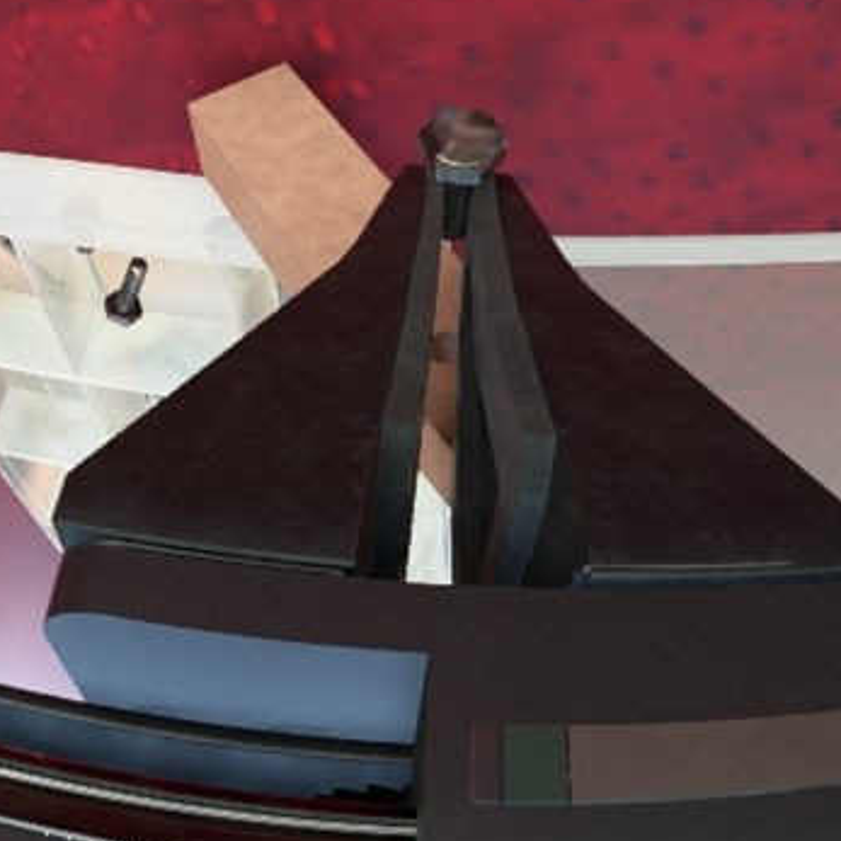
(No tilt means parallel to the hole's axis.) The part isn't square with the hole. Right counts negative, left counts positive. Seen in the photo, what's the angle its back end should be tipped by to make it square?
4°

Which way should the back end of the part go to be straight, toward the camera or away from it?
Away from the camera, by 6°.

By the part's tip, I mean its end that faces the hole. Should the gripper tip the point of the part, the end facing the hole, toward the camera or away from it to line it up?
Toward the camera

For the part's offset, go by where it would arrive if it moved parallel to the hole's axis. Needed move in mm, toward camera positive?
2.4 mm

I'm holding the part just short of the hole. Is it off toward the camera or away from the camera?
It's off away from the camera.
